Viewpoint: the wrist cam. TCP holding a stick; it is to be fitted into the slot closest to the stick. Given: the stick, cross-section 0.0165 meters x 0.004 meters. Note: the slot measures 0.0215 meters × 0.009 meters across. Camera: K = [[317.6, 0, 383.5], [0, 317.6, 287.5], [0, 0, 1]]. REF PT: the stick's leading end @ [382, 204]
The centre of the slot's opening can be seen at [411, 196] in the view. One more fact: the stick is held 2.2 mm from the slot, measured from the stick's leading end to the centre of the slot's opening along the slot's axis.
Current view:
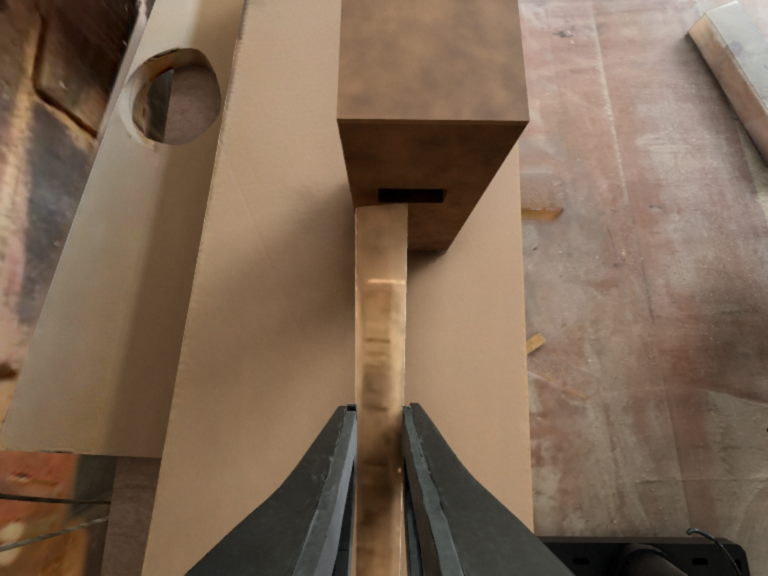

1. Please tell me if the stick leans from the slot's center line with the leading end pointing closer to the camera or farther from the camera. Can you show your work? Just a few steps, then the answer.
If it were straight, the stick would be seen about 64° from end-on
It's seen about 70° from end-on
Its tail end leans 70 - 64 = 6° farther from the camera, so its leading end points closer to the camera
Answer: closer
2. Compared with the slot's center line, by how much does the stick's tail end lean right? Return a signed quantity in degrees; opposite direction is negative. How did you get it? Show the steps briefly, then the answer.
Leading end at [382, 204]
50 mm back along its center line: [383, 365]
If it were straight, that would be at [381, 366]
The difference has a component of 1.2 px right
At about 3.4 px/mm, that's 1.2 / 3.4 = 0.4 mm
Its tail end leans asin(0.4 / 50) = 0° that way
Answer: 0
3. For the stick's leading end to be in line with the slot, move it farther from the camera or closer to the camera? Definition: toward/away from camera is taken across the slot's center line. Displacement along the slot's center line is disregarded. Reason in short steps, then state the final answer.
Leading end at [382, 204], slot at [411, 196]
Gap along the axis ≈ 2.2 mm
Pushed straight in, it lands at [382, 198]
Its miss has a component of 1.8 px farther from the camera
Scale that way ≈ 1.53 px/mm
Offset = 1.8 / 1.53 = 1.2 mm
Answer: closer
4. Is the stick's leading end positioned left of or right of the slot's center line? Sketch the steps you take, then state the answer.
Leading end at [382, 204], slot at [411, 196]
Gap along the axis ≈ 2.2 mm
Pushed straight in, it lands at [382, 198]
Its miss has a component of 28.9 px left
Scale that way ≈ 3.17 px/mm
Offset = 28.9 / 3.17 = 9.1 mm
Answer: left
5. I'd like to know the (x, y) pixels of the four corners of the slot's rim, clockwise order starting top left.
[377, 188], [448, 189], [443, 203], [377, 202]
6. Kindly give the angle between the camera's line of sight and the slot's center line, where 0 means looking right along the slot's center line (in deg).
62 deg
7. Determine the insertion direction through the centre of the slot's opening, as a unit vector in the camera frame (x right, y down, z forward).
[0.01, -0.98, 0.20]
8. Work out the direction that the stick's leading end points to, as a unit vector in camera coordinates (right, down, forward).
[-0.01, -1.00, 0.10]
